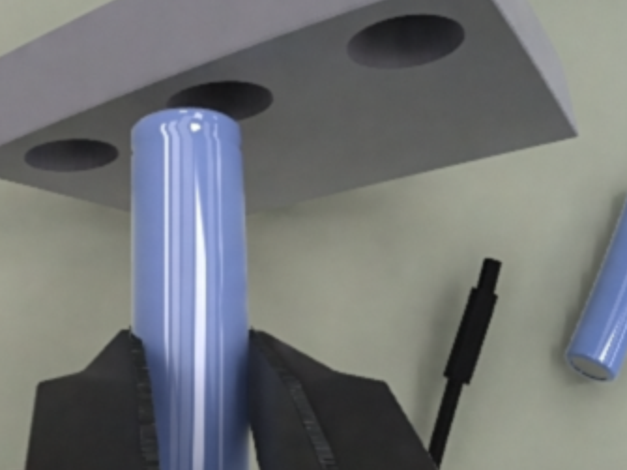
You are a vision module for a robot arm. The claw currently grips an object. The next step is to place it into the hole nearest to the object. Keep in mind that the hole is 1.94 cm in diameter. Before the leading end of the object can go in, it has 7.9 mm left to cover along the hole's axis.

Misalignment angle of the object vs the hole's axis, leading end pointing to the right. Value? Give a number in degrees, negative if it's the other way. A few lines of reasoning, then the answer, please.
Leading end at (185, 126)
50 mm back along its center line: (190, 438)
If it were straight, that would be at (211, 437)
The difference has a component of 20.2 px to the left
At about 6.55 px/mm, that's 20.2 / 6.55 = 3.1 mm
Its back end leans asin(3.1 / 50) = 4° that way, so its leading end points to the right
=> 4
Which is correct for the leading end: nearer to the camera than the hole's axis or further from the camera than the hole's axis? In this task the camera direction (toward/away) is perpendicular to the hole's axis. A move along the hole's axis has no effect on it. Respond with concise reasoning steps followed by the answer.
Leading end at (185, 126), hole at (219, 103)
Gap along the axis ≈ 7.9 mm
Pushed straight in, it lands at (181, 83)
Its miss has a component of 24.0 px nearer to the camera
Scale that way ≈ 2.29 px/mm
Offset = 24.0 / 2.29 = 10.5 mm
=> Nearer
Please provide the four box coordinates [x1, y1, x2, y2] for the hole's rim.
[164, 81, 273, 124]
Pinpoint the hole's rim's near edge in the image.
(217, 81)
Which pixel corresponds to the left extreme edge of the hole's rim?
(164, 109)
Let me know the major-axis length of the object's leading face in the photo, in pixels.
110 px
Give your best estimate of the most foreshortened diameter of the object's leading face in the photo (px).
41 px
